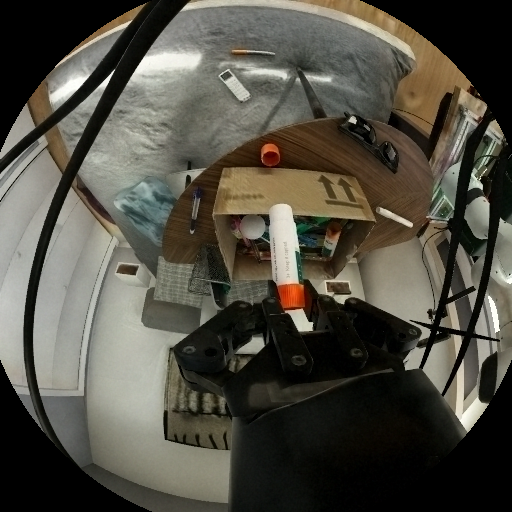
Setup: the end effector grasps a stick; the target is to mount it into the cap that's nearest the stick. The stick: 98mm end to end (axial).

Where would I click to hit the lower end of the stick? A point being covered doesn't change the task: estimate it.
(280, 210)
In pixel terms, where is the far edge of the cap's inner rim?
(271, 165)
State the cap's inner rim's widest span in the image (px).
17 px
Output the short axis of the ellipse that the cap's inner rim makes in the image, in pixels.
14 px
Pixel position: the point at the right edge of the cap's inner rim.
(279, 157)
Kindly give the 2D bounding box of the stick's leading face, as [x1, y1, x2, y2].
[269, 203, 291, 217]
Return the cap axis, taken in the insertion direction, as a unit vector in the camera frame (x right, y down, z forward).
[0.00, -0.86, 0.51]
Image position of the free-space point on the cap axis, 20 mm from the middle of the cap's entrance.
(271, 166)
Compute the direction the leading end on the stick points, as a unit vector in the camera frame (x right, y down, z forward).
[-0.04, -0.92, 0.38]
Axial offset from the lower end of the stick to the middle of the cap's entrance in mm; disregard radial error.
Can't tell exactly at this size: roughly 97 to 126 mm. A closer look would settle it.
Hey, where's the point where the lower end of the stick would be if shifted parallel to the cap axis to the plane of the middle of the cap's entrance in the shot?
(273, 159)
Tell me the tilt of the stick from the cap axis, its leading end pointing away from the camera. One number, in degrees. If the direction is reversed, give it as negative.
-9
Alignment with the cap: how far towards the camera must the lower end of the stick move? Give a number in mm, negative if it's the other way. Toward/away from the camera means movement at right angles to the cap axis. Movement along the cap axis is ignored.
2
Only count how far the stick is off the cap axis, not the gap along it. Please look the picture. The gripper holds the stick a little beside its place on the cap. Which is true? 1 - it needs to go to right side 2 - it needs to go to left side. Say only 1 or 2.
2
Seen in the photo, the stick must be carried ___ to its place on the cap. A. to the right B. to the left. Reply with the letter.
B
